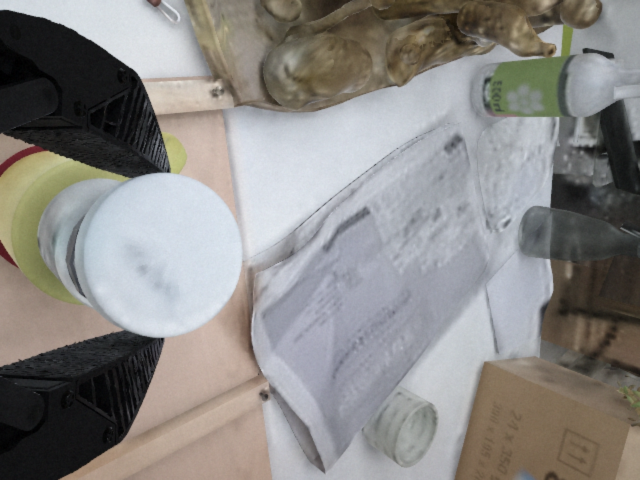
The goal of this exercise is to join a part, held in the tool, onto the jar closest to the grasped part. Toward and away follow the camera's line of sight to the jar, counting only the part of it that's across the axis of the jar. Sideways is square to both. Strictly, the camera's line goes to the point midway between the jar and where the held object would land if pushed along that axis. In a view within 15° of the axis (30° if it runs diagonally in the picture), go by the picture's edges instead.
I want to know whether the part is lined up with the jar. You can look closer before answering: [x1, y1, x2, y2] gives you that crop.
[10, 80, 310, 380]
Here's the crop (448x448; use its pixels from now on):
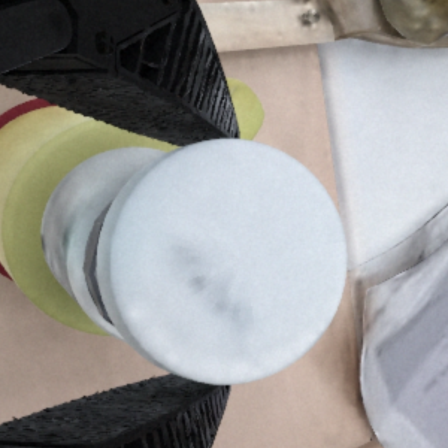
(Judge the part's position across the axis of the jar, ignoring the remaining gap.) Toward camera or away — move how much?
7.1 mm away from the camera.
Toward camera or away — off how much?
7.1 mm toward the camera.
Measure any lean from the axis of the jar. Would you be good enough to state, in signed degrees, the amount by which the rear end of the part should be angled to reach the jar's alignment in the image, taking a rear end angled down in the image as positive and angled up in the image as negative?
+11°
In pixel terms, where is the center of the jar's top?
(189, 264)
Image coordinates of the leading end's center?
(225, 260)
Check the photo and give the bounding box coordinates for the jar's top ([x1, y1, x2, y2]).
[89, 174, 274, 350]
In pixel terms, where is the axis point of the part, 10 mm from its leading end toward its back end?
(242, 261)
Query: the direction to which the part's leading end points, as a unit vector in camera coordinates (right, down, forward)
[-0.67, 0.01, 0.74]
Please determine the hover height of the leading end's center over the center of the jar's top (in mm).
33.3
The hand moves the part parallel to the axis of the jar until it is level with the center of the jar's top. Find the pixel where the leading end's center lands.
(180, 235)
